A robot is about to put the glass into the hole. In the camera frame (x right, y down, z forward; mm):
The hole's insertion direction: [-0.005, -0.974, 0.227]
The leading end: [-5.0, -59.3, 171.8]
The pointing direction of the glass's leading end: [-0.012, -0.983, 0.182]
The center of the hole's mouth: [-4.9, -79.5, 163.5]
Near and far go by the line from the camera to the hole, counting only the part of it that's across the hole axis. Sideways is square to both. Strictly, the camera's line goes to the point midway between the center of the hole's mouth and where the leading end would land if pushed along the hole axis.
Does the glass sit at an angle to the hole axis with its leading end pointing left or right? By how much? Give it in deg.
0°
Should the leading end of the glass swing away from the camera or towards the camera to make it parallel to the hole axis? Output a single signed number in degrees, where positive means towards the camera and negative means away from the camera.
-3
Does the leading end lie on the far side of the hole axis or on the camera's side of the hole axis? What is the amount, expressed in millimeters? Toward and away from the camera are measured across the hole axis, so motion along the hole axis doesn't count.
Far side, 13 mm
